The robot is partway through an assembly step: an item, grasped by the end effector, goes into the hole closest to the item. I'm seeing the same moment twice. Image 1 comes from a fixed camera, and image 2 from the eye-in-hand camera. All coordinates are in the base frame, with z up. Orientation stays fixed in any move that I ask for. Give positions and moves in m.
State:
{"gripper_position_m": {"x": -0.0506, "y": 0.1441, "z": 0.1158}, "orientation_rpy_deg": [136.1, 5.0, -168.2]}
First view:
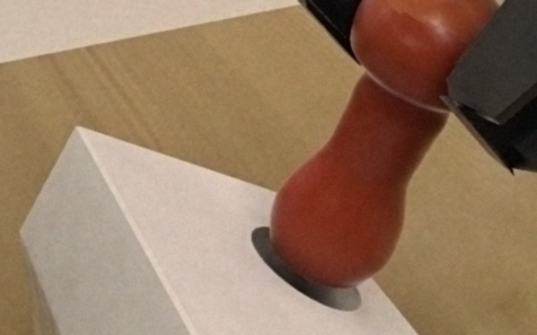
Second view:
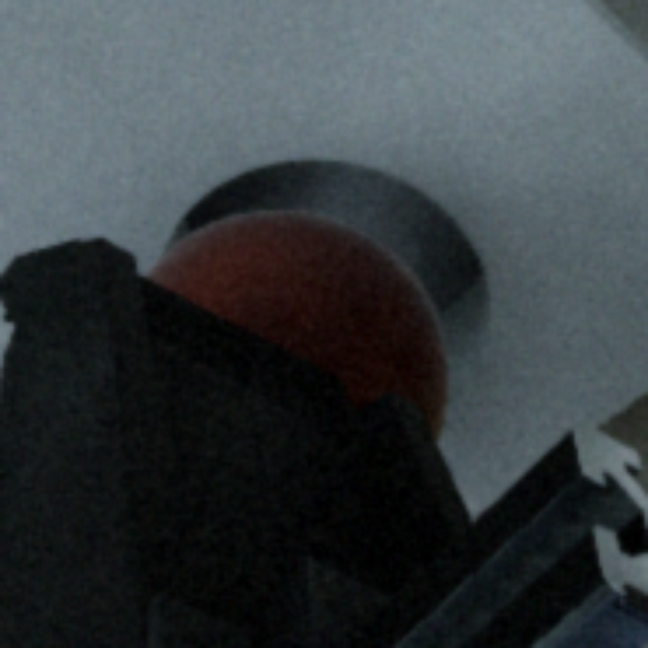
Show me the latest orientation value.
[136.1, 5.0, -168.2]
